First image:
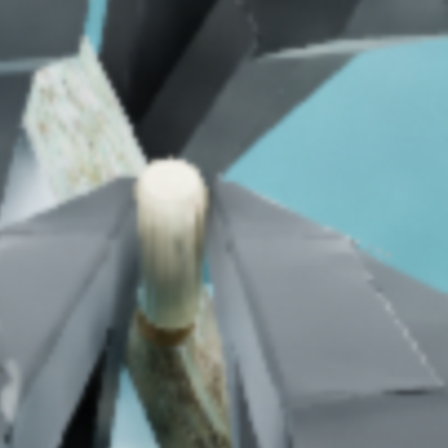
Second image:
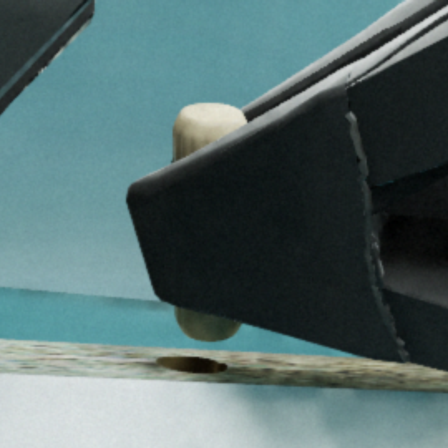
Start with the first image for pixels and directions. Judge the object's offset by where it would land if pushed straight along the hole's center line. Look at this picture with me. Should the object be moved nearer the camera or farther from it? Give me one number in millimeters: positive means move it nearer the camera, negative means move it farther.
-2.0 mm
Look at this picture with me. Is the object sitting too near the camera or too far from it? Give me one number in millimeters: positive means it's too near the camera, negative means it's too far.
+2.0 mm
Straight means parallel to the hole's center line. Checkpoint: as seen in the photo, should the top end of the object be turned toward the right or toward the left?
right
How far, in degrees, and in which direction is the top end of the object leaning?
14° to the left
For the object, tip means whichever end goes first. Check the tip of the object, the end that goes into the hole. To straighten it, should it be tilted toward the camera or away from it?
Toward the camera
